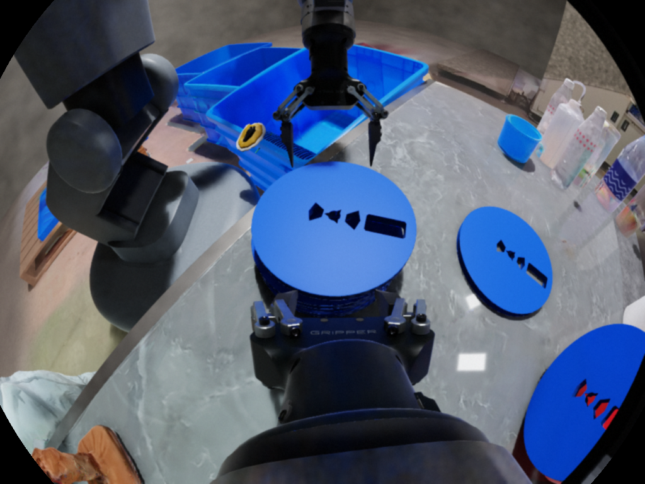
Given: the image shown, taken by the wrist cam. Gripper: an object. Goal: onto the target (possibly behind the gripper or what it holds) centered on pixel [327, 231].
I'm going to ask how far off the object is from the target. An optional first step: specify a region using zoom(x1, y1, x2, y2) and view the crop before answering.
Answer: zoom(190, 80, 510, 400)
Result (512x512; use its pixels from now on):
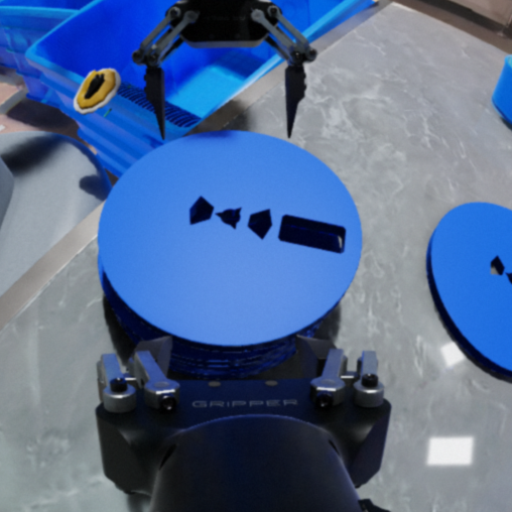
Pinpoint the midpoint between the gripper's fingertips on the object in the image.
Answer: (233, 338)
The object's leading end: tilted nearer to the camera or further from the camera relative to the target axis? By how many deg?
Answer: 1° further
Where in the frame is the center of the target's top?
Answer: (218, 241)
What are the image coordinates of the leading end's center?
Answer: (230, 227)
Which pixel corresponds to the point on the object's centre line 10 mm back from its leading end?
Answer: (230, 218)
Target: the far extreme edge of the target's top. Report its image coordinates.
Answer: (218, 156)
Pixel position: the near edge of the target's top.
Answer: (218, 362)
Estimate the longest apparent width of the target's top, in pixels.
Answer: 243
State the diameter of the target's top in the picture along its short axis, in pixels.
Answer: 203
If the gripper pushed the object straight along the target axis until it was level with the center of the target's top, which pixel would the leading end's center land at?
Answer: (230, 241)
